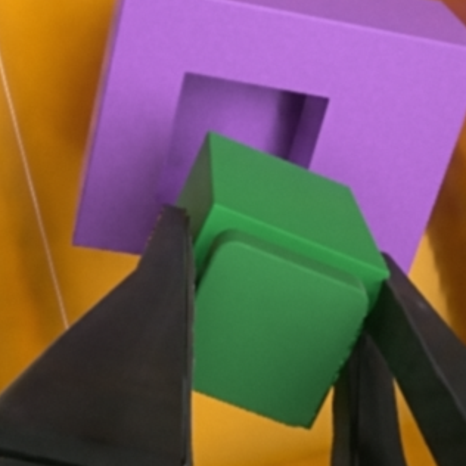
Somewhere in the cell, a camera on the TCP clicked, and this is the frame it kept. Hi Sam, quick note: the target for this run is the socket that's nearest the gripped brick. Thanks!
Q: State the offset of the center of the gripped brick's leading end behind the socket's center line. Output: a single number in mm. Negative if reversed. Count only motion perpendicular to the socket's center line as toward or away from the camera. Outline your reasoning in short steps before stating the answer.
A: Leading end at (248, 225), socket at (240, 150)
Gap along the axis ≈ 26.8 mm
Pushed straight in, it lands at (236, 162)
Its miss has a component of 10.6 px away from the viewer
Scale that way ≈ 3.79 px/mm
Offset = 10.6 / 3.79 = 2.8 mm
Final answer: +2.8

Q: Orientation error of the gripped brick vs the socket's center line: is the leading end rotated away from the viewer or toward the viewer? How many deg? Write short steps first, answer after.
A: Leading end at (248, 225)
30 mm back along its center line: (259, 297)
If it were straight, that would be at (267, 320)
The difference has a component of 22.6 px toward the viewer
At about 4.7 px/mm, that's 22.6 / 4.7 = 4.8 mm
Its back end leans asin(4.8 / 30) = 9° that way, so its leading end points away from the viewer
Final answer: 9° away

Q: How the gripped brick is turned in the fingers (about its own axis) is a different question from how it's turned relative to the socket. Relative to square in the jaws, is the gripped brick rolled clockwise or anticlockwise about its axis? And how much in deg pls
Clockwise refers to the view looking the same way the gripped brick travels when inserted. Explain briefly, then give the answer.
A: Across its leading end, its midline runs from (177, 197) to (318, 253)
Square in the fingers, that would run from (173, 209) to (322, 242)
So it's rolled about 9° clockwise
Final answer: 9° clockwise

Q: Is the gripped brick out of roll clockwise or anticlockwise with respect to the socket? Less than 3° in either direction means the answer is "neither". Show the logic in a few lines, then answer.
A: Across its leading end, its midline runs from (177, 197) to (318, 253)
Matched to the socket, that would run from (173, 210) to (323, 240)
So it's rolled about 11° clockwise
Final answer: Clockwise
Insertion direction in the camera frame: [-0.07, -0.36, 0.93]
